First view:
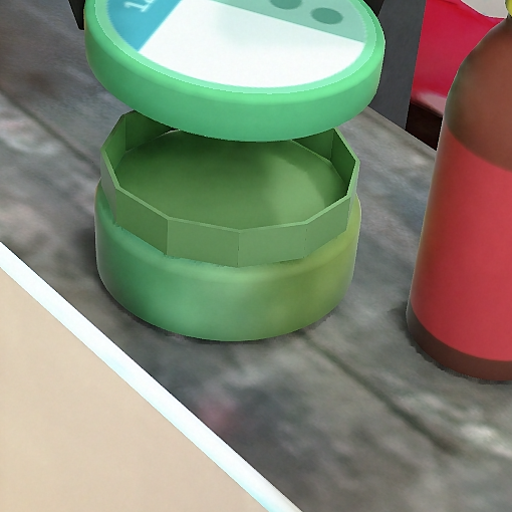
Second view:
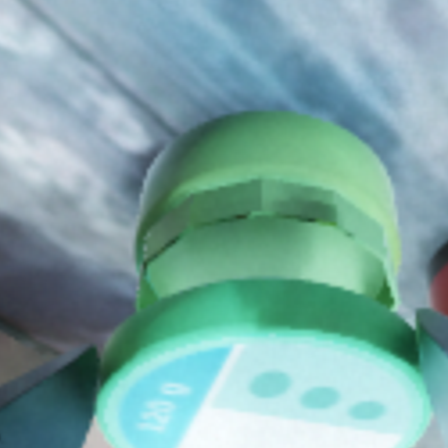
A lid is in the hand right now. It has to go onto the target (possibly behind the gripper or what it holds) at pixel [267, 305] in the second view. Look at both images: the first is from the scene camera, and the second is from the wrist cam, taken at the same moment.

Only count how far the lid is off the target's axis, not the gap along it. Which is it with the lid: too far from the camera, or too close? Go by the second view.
Too close to the camera, 8.2 mm.

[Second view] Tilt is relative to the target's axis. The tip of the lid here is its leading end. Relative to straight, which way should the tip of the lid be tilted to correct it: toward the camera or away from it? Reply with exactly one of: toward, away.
away

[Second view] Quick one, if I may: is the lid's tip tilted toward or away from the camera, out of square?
Toward

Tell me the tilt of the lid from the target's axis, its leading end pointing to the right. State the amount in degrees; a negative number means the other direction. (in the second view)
-0.9

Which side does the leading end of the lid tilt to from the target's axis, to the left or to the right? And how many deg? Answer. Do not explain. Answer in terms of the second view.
Left, 0.9°

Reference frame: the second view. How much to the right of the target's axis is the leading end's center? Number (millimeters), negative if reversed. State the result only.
-0.6

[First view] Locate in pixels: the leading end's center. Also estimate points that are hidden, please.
x=237, y=60

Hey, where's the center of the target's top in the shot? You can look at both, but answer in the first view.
x=234, y=155

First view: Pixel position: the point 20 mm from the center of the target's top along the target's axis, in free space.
x=237, y=102

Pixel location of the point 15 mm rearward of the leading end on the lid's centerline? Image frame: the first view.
x=240, y=18

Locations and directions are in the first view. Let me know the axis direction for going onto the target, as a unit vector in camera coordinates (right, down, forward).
[-0.20, 0.76, 0.62]

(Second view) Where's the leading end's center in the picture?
x=264, y=371

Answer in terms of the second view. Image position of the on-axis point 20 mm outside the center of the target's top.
x=266, y=359

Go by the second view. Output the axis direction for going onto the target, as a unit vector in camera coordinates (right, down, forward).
[-0.01, -0.71, 0.71]

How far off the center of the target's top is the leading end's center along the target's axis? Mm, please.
30.0 mm

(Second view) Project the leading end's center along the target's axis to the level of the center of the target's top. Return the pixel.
x=265, y=288

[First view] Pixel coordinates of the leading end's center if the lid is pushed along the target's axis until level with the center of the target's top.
x=232, y=141

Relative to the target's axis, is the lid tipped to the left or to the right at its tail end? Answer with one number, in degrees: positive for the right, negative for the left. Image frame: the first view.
+1.0

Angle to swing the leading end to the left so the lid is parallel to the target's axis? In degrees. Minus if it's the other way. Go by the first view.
-1.0

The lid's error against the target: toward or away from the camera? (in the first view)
Away

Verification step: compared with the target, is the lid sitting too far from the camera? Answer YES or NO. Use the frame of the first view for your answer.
YES
